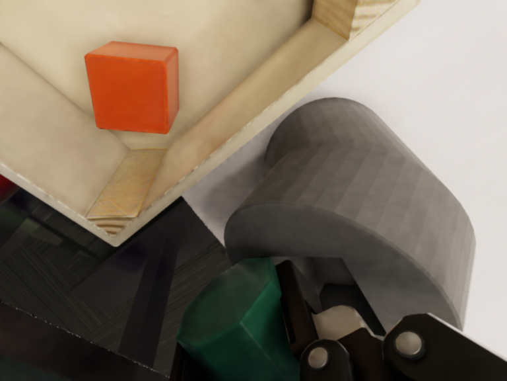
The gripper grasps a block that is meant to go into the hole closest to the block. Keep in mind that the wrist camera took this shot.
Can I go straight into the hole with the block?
Not yet. Tilt the block's tail end 5 degrees to the right, pivoting on its leading end. Turn it 7 degrees clockwise, as seen from its tail end. Shift the block 10.9 mm to the right and 0.7 mm further from the camera. Then guide it straight in.
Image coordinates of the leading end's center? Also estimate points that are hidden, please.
[285, 297]
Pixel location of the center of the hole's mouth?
[320, 294]
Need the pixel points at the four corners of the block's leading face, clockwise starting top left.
[242, 258], [271, 256], [330, 338], [296, 330]
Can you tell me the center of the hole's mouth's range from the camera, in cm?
13.2 cm
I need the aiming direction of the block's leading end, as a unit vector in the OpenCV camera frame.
[0.59, -0.56, 0.57]
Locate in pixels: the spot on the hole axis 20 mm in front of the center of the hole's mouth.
[297, 340]
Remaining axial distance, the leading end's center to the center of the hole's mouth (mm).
9.0 mm
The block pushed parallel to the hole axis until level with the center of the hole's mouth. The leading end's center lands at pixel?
[296, 278]
